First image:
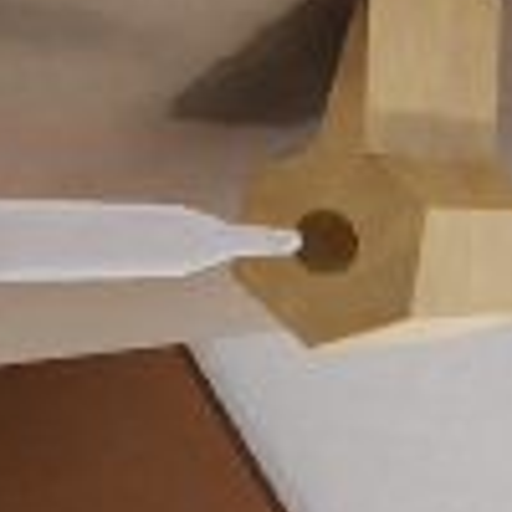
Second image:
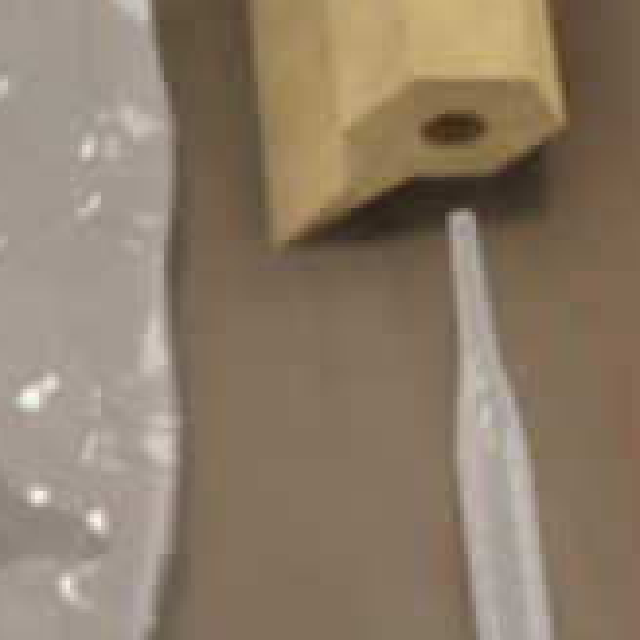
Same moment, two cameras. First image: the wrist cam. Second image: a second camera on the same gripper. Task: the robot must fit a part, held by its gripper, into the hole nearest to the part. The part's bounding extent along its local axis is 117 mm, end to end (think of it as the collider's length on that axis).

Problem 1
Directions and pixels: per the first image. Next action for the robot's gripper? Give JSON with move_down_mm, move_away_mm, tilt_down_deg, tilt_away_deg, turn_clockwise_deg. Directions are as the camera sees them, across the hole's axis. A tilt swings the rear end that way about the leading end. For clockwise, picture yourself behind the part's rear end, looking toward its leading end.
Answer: {"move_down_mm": 0.2, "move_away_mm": 0.5, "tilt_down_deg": 0, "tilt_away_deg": 0, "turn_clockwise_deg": 0}
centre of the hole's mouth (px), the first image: (324, 242)
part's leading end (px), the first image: (289, 240)
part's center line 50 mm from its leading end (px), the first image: (52, 239)
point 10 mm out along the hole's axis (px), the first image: (286, 242)
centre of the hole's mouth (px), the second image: (454, 129)
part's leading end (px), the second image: (461, 216)
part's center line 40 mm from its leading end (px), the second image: (507, 580)
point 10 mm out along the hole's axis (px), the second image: (465, 213)
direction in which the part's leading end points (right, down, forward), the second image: [-0.12, -0.95, 0.28]
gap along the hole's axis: 10.3 mm
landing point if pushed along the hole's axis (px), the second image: (450, 129)
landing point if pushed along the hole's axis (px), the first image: (328, 241)
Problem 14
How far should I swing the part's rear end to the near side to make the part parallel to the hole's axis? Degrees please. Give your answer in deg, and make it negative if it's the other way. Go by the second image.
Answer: 0
